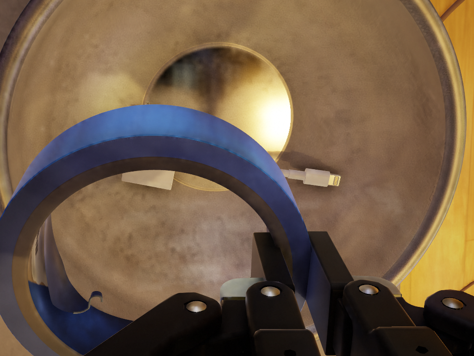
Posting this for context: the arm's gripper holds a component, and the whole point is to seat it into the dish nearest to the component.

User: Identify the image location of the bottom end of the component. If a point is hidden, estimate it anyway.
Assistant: [158, 238]
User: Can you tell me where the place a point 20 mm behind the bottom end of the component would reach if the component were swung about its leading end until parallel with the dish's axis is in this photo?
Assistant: [158, 269]
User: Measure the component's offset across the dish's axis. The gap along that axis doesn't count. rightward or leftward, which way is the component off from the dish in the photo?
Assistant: leftward
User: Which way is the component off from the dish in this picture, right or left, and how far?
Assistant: Left, 34 mm
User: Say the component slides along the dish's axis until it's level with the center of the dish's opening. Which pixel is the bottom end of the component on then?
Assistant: [158, 192]
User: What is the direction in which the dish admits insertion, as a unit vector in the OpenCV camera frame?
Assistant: [-0.13, -0.37, 0.92]
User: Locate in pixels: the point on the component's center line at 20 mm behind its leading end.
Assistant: [157, 274]
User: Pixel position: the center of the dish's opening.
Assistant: [238, 170]
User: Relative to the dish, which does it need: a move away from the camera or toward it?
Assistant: toward
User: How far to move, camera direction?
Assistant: 3 mm toward the camera.
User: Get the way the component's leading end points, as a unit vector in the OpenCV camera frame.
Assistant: [-0.12, -0.46, 0.88]
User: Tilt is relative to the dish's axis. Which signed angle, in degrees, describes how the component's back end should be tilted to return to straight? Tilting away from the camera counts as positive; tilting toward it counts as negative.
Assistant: -5°
